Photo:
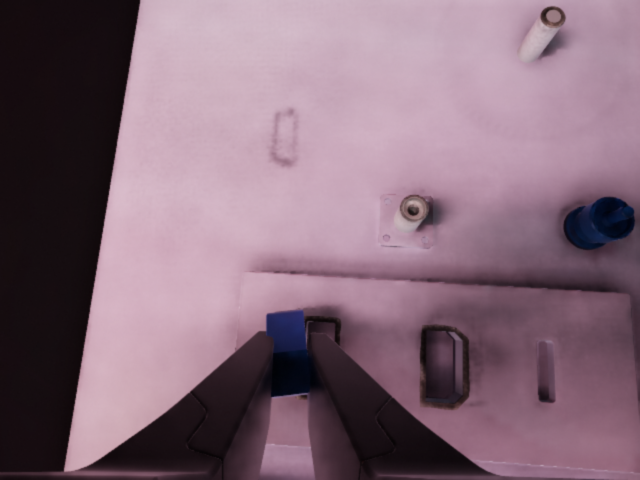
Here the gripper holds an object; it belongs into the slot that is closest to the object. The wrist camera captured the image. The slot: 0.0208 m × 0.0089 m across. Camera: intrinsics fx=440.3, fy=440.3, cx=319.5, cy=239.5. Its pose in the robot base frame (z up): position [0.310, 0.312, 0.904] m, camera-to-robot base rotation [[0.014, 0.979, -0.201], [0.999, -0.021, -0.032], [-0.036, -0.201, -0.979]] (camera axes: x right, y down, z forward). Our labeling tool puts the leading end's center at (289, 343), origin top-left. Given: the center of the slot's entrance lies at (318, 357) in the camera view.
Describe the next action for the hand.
Tilt the object's back end 6° to the left and 13° toward the top of the picture, pivoting on its leading end. Twist it 9° clockwise, as seen from its back end. Shift the object 8.0 mm to the right and 4.4 mm toward the bottom of the picture. Then slide it straight in.
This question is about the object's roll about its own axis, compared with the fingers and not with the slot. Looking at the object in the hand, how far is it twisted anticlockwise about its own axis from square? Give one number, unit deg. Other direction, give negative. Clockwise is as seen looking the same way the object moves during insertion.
8
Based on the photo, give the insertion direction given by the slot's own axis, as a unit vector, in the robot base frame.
[0.00, 0.00, -1.00]
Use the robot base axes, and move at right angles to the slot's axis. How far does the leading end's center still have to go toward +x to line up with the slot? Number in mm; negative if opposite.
4.5
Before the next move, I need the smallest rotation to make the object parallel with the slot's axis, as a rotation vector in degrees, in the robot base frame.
[6, -13, 0]
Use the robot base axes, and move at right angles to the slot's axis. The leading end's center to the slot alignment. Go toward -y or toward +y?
+y
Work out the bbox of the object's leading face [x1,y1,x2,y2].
[274, 309, 303, 376]
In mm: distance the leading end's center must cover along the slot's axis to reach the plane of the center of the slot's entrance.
Hard to tell when looking along the axis: probably 0 to 14 mm. A side view would help.
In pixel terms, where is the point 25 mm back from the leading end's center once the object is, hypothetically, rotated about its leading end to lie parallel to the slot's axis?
(277, 346)
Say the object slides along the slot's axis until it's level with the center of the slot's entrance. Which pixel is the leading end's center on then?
(291, 342)
